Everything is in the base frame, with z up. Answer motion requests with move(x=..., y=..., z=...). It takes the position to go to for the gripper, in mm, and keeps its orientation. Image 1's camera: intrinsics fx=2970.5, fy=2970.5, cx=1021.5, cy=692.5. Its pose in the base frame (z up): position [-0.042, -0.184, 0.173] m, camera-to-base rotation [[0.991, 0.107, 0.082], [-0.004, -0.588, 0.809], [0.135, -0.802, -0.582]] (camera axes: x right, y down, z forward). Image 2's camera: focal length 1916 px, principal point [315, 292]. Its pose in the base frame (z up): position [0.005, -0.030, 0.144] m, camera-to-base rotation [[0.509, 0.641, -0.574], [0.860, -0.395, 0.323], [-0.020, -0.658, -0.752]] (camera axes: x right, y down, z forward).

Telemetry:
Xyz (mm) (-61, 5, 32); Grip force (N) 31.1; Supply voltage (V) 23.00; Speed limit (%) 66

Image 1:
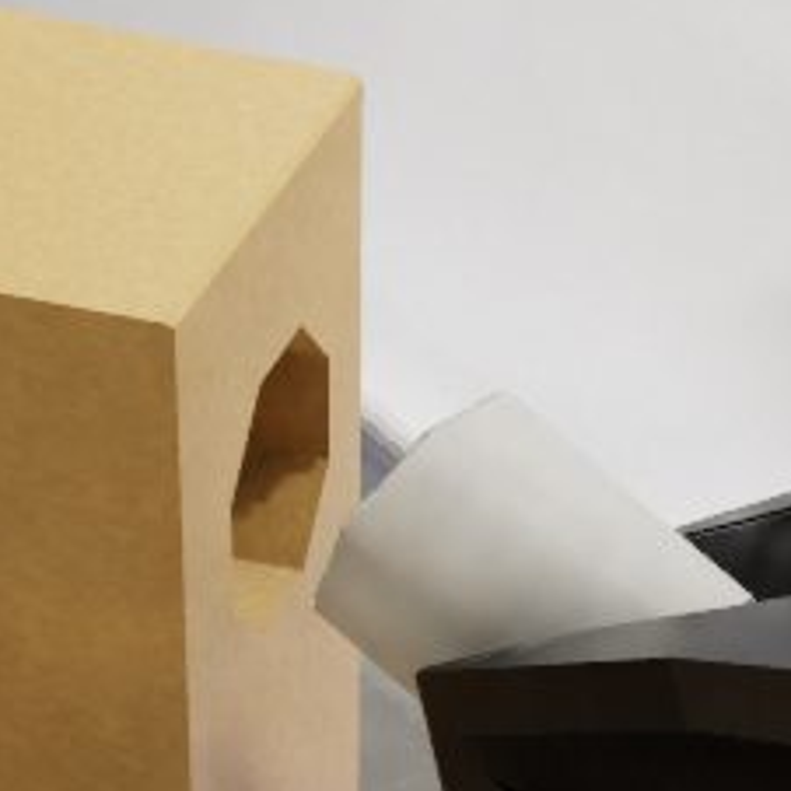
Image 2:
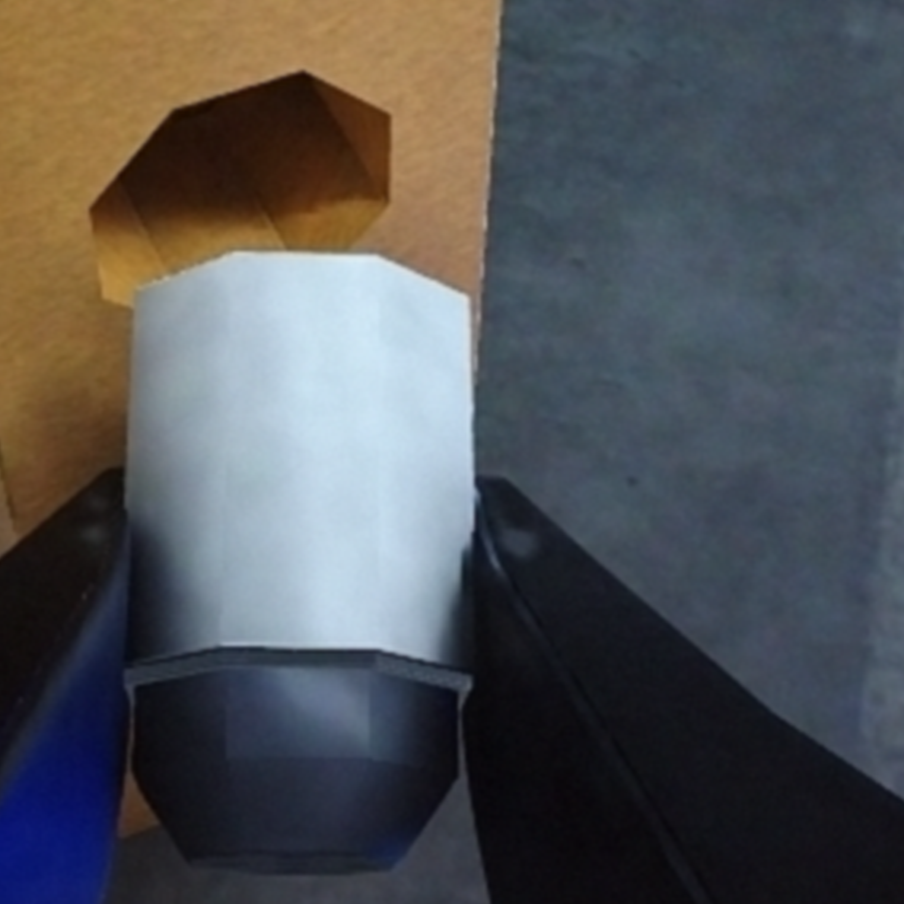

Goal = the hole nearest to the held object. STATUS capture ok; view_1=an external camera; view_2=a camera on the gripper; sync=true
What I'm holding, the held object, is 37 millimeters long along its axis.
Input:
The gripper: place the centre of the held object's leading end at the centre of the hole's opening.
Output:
move(x=-72, y=7, z=32)
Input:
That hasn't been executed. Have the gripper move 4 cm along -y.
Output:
move(x=-61, y=-35, z=32)
